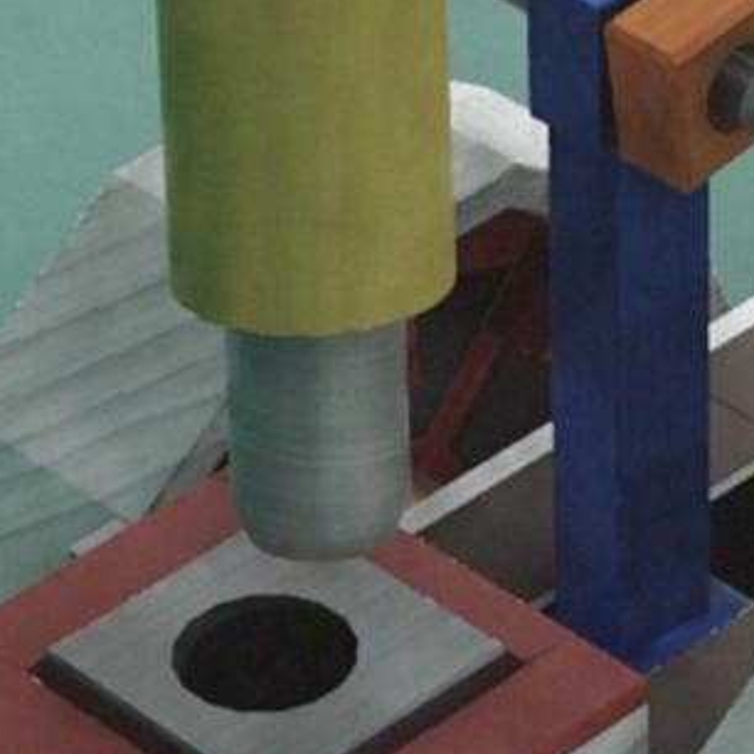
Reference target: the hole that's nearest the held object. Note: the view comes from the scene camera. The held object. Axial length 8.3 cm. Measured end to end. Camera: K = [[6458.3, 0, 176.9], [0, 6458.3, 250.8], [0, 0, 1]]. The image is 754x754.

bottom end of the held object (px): [322, 531]
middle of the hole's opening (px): [265, 652]
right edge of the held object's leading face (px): [404, 528]
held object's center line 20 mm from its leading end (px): [313, 294]
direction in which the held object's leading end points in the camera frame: [0.04, 0.93, 0.37]
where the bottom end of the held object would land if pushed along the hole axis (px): [327, 628]
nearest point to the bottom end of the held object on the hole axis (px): [259, 555]
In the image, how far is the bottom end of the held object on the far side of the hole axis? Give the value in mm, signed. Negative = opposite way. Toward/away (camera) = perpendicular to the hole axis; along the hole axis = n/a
2.6
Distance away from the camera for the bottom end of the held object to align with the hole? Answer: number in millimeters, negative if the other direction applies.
-2.6
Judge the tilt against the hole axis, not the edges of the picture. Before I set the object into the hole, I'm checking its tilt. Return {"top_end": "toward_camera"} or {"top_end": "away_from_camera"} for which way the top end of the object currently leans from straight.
{"top_end": "away_from_camera"}
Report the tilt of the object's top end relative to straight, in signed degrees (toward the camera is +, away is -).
-14°
